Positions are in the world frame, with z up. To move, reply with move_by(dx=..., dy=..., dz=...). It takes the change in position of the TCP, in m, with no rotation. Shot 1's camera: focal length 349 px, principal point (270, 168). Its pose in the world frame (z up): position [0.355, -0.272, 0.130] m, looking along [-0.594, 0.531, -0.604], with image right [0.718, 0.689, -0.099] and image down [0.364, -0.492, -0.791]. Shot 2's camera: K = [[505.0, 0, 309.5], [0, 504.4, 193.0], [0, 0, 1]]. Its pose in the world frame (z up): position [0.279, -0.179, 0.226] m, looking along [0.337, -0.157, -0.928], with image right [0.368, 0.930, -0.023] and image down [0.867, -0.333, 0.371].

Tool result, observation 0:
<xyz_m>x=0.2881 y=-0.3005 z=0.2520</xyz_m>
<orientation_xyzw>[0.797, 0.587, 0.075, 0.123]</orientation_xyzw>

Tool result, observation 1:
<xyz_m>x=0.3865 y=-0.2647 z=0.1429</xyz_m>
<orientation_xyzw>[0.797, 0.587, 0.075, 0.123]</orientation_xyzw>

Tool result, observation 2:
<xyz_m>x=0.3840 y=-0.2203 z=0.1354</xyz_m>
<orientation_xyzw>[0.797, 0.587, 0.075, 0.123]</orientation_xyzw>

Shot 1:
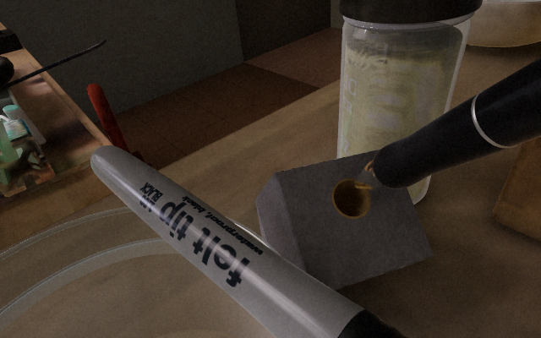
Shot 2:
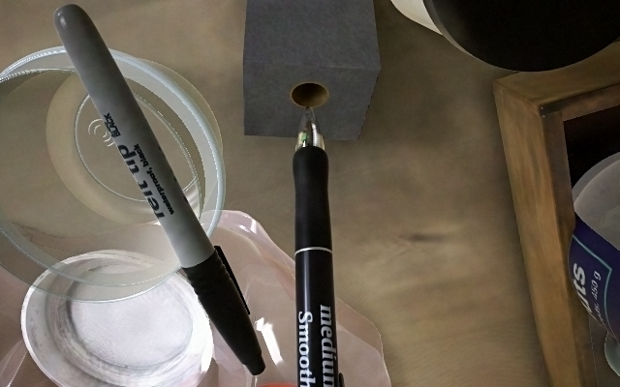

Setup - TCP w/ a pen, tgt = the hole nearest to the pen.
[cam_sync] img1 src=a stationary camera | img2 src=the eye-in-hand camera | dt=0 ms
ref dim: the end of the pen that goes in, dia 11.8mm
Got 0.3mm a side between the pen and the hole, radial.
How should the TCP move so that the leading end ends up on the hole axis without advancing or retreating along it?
move_by(dx=0.0022, dy=-0.0005, dz=-0.0017)

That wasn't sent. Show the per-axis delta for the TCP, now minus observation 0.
x=0.0959 y=0.0802 z=-0.1166

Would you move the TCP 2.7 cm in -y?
move_by(dx=0.0000, dy=-0.0270, dz=0.0000)
